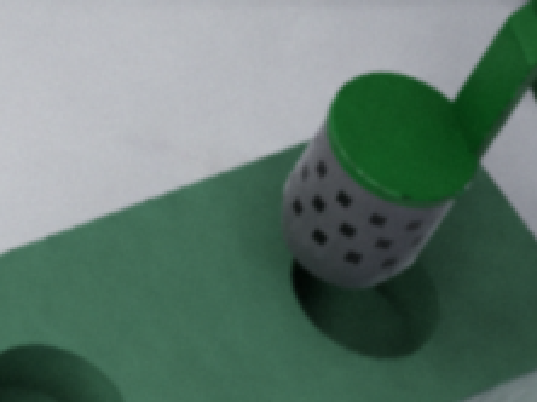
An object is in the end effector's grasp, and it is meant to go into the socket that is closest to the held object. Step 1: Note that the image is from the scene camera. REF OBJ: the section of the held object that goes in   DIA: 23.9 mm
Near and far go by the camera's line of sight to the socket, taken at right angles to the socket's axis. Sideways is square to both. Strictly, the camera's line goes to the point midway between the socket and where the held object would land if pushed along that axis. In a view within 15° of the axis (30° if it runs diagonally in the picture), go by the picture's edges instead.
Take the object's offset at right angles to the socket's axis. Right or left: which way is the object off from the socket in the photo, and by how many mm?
Left, 8.4 mm
